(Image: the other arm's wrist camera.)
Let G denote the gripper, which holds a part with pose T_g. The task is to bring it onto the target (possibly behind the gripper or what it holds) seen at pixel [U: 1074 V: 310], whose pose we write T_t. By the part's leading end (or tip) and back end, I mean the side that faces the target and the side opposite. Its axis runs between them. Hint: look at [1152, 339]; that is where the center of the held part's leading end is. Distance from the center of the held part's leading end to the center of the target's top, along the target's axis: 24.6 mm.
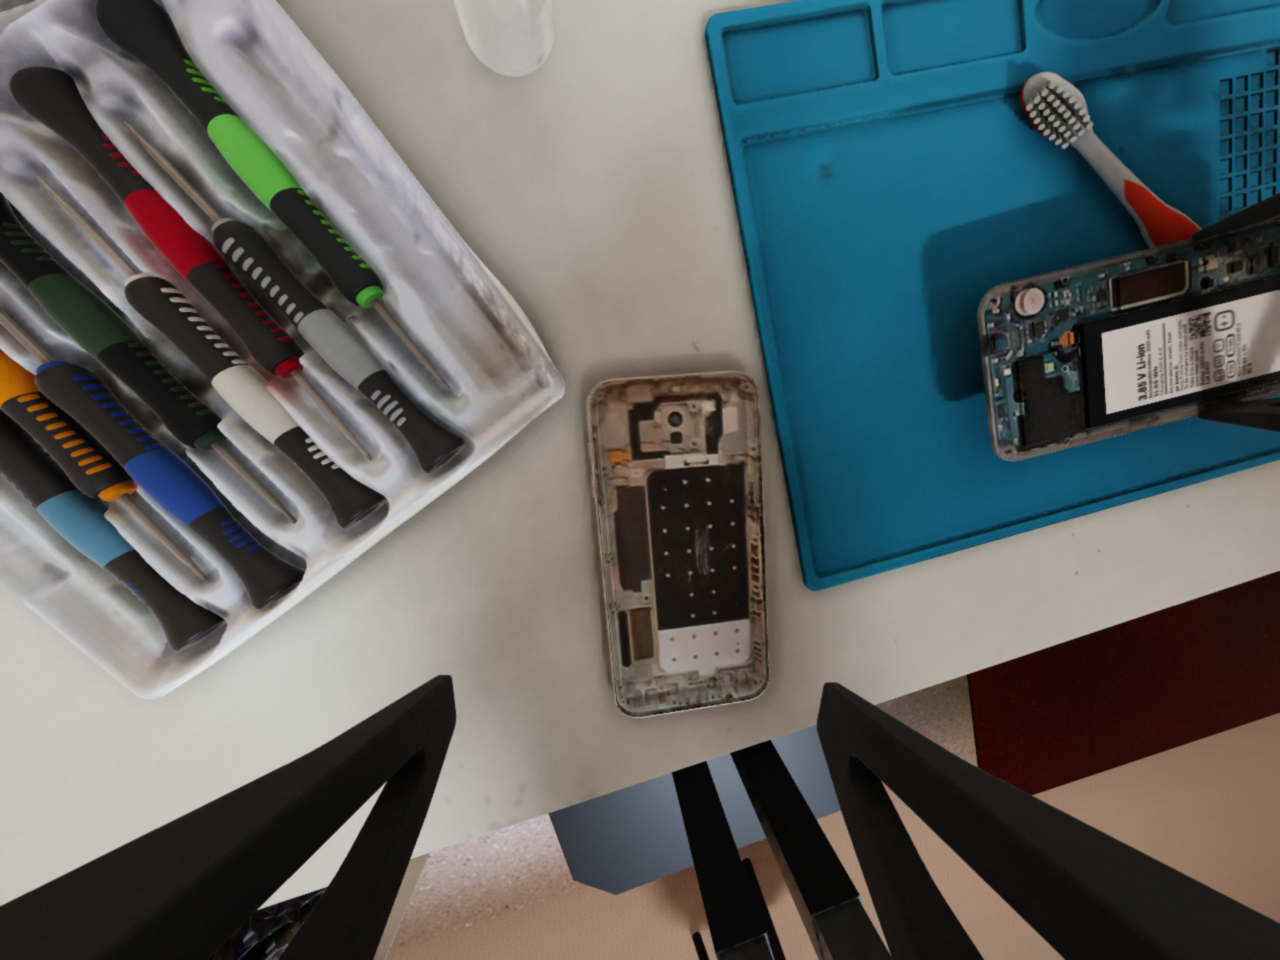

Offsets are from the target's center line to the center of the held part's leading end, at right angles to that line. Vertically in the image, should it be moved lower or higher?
Higher
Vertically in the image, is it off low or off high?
Low
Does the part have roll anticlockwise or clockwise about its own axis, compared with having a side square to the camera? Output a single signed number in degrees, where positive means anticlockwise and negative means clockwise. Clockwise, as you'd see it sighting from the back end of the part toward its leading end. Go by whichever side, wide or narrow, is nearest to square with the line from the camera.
5
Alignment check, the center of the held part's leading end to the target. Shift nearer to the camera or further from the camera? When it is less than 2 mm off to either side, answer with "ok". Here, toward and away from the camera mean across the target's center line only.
nearer
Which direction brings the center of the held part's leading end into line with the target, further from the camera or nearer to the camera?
nearer
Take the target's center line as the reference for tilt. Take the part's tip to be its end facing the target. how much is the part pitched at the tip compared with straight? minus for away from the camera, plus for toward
-3°
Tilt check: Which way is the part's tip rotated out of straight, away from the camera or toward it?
The tip is rotated 3° away from the camera.
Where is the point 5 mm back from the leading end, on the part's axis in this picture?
[1169, 337]
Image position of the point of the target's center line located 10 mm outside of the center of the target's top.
[1100, 304]
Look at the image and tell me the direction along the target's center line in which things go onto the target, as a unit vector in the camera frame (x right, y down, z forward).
[-0.12, -0.14, 0.98]
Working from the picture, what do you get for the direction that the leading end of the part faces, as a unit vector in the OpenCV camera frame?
[-0.07, -0.15, 0.99]
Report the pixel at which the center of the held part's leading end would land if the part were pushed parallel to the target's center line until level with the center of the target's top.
[1082, 349]
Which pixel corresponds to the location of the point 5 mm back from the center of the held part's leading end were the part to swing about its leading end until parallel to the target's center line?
[1169, 337]
